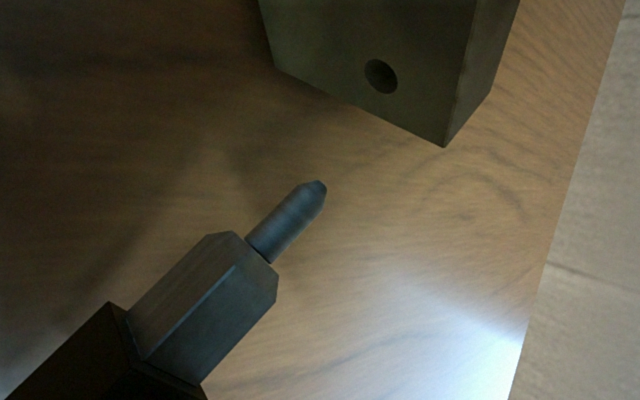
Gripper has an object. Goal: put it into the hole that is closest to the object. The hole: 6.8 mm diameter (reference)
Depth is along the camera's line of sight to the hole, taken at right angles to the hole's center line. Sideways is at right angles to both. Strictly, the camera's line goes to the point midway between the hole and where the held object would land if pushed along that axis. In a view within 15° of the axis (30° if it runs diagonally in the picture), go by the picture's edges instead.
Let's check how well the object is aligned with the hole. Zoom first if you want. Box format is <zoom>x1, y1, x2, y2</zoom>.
<zoom>120, 0, 510, 390</zoom>
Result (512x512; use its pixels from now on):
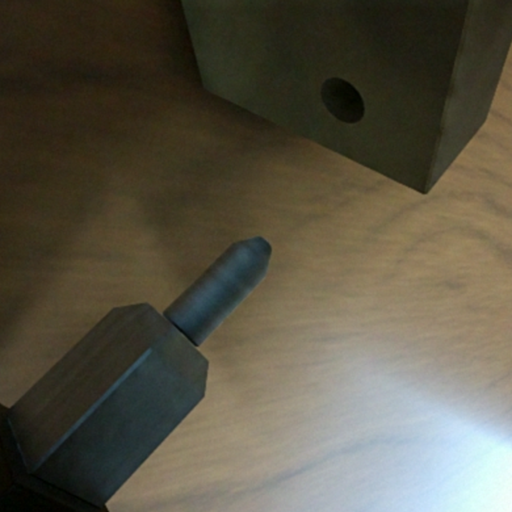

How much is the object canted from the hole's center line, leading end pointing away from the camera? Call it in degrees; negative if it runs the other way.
-8.2

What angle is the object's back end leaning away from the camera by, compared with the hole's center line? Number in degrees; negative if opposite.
8.2

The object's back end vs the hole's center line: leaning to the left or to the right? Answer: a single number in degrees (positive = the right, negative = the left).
-1.0

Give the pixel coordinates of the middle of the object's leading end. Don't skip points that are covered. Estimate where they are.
(266, 242)

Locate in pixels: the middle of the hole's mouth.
(342, 101)

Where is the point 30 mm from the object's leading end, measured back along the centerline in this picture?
(66, 446)

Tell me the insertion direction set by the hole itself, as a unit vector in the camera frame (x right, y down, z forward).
[0.63, -0.69, 0.35]

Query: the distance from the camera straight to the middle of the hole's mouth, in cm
7.0 cm

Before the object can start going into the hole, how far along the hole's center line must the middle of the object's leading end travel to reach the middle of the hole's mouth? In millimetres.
22 mm

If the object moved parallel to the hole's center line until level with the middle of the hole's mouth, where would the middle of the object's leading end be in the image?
(372, 126)

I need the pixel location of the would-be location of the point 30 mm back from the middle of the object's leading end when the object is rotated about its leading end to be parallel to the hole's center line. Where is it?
(65, 458)

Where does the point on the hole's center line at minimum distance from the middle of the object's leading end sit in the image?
(231, 212)
